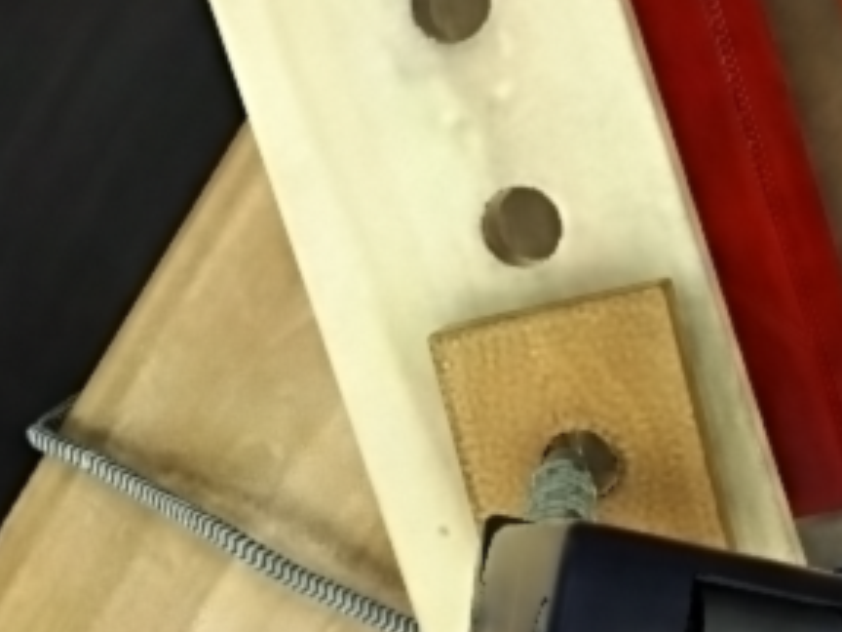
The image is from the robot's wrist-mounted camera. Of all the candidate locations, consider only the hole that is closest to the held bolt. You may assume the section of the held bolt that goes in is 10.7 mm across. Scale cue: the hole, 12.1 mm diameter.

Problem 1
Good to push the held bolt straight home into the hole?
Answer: Not yet. Tilt the held bolt's tail end 9 degrees left and 13 degrees toward the top of the picture, pivoting on its leading end. Shift the held bolt 1.9 mm right and 0.8 mm toward the bottom of the picture. Then push it straight in.
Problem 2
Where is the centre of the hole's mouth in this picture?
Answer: (579, 467)
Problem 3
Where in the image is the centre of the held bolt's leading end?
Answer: (565, 465)
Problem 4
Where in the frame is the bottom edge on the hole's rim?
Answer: (579, 502)
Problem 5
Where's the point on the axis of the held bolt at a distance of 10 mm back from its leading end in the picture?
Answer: (561, 497)
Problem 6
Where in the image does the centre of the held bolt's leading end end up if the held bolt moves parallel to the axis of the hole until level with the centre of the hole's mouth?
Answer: (568, 461)
